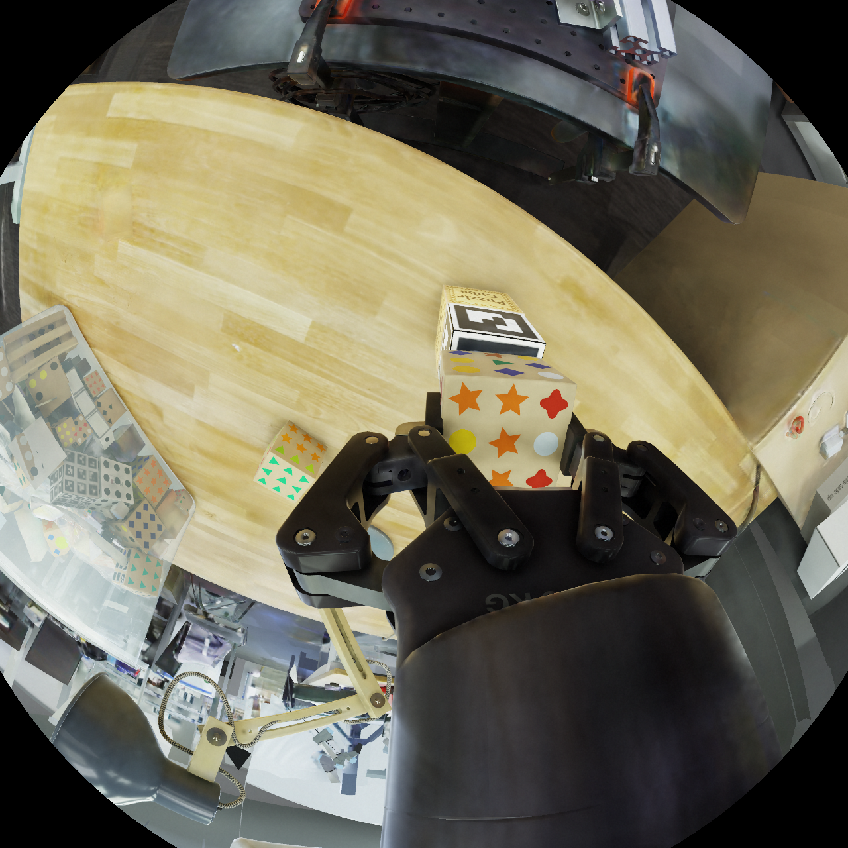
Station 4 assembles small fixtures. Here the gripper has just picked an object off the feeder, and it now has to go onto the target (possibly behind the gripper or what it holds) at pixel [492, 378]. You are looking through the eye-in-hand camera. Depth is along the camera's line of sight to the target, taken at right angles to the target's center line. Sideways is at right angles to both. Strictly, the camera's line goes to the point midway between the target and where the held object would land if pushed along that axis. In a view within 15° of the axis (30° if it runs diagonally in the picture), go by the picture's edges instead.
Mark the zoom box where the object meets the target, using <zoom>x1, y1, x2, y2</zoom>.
<zoom>320, 260, 610, 550</zoom>
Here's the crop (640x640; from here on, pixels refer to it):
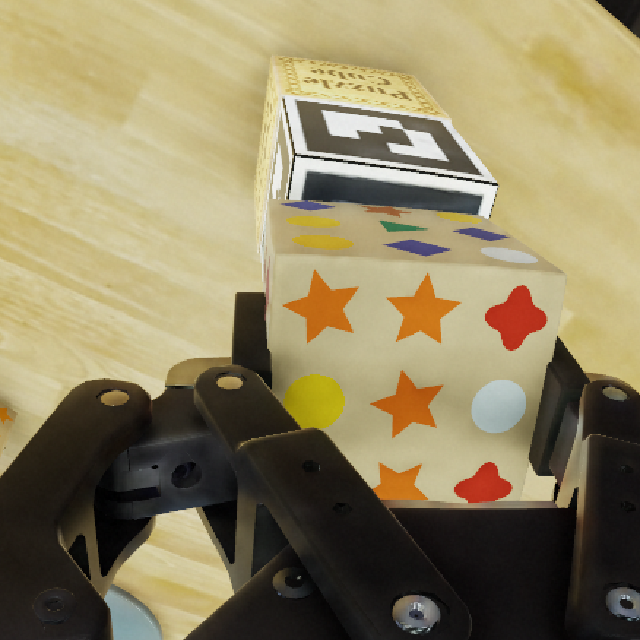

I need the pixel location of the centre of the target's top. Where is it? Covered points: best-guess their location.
(379, 262)

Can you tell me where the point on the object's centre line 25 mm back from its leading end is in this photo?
(383, 345)

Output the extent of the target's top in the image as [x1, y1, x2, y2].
[264, 154, 501, 355]

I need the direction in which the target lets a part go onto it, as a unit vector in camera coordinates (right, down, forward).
[0.01, -0.59, 0.81]

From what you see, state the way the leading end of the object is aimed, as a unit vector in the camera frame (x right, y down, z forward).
[0.03, -0.38, 0.93]

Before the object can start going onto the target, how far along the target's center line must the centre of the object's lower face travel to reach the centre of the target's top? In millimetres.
11.2 mm

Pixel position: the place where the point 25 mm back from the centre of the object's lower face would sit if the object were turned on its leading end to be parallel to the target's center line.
(383, 368)

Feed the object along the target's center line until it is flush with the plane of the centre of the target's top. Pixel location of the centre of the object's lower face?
(362, 290)

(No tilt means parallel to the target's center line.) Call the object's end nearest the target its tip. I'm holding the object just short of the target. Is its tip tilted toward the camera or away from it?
Away from the camera.

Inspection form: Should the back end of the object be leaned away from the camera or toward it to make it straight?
The back end should be leaned 14° away from the camera.

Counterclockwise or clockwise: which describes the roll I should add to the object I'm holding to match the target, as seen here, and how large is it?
Clockwise, 4°.

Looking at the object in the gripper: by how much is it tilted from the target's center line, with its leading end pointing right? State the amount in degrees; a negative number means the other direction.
-4

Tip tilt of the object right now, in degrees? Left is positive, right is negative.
+4°

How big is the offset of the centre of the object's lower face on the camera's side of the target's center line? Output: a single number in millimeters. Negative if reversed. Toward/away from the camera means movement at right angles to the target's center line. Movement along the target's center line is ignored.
-6.8

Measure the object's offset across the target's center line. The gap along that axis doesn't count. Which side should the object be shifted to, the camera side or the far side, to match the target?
The camera side, 6.8 mm.
